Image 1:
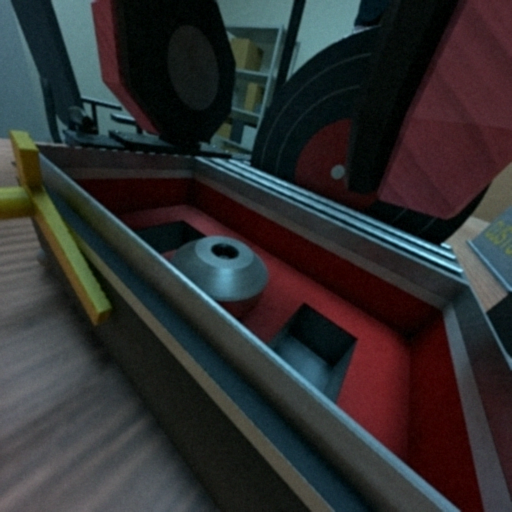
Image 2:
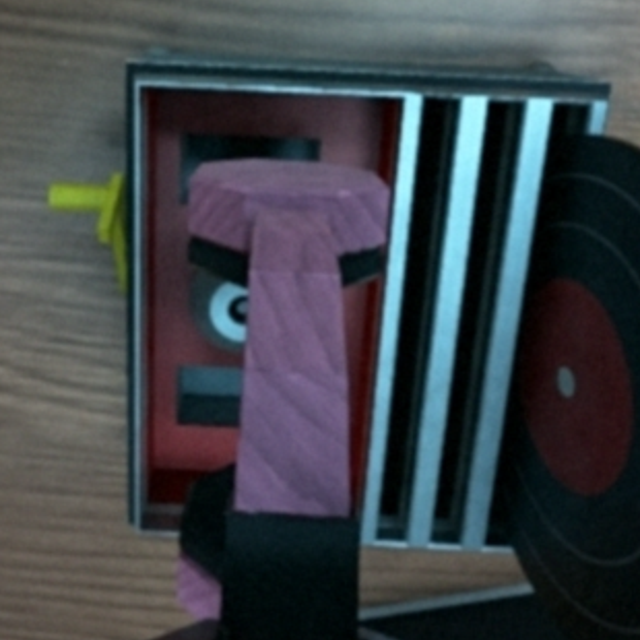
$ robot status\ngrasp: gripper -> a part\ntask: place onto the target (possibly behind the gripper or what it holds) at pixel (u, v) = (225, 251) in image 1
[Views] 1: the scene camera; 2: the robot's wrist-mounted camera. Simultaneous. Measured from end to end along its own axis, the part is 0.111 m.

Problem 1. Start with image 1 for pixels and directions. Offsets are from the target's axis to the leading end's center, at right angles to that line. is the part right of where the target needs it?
yes
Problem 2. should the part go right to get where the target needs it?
no
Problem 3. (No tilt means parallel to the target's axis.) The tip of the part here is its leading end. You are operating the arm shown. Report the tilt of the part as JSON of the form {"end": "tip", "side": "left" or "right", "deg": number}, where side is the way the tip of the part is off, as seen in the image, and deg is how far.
{"end": "tip", "side": "right", "deg": 4}
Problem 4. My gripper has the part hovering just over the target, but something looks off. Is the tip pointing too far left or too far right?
Too far right.
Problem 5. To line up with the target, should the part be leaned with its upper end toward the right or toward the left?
Its upper end should be leaned toward the right.
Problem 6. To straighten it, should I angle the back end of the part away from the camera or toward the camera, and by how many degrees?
Toward the camera, 2 degrees
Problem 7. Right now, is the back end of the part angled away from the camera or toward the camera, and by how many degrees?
Away from the camera, 2 degrees
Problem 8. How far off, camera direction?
10 mm too far from the camera.
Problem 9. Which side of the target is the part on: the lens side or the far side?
the far side
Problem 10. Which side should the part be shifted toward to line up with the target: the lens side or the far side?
the lens side
